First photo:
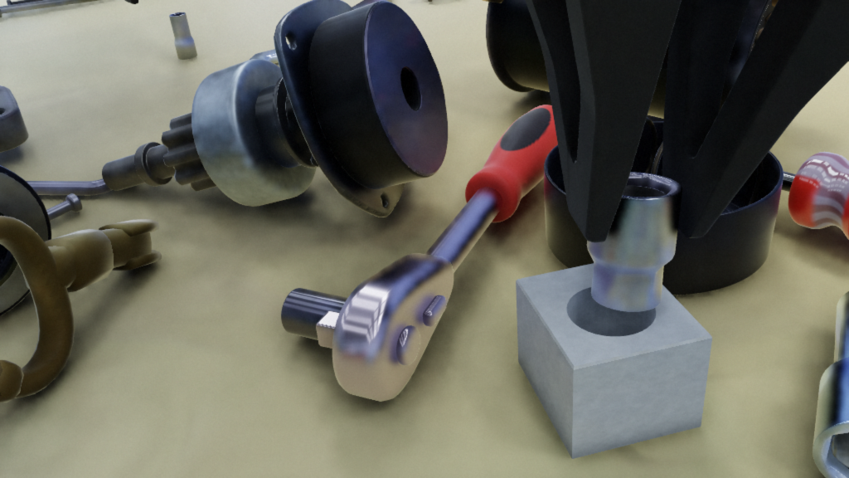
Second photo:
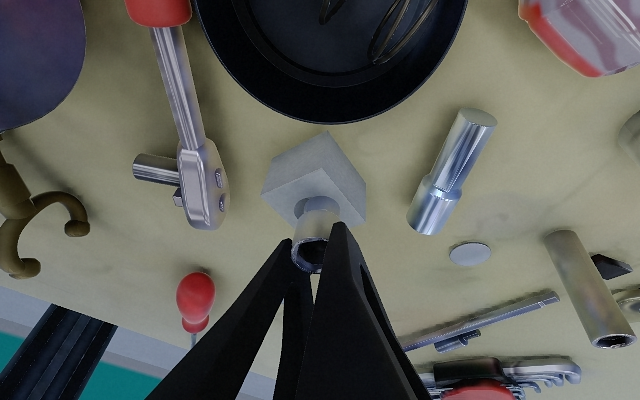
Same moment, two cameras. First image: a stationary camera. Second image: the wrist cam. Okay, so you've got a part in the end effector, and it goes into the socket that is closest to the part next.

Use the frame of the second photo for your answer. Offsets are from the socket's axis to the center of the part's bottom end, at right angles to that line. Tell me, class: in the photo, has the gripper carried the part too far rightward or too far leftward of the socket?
It has carried it too far rightward.
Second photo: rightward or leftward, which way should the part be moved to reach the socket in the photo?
leftward
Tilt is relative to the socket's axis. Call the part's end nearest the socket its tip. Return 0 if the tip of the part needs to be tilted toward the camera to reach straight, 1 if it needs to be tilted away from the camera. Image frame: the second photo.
0
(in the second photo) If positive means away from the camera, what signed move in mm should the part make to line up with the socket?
+3.6 mm
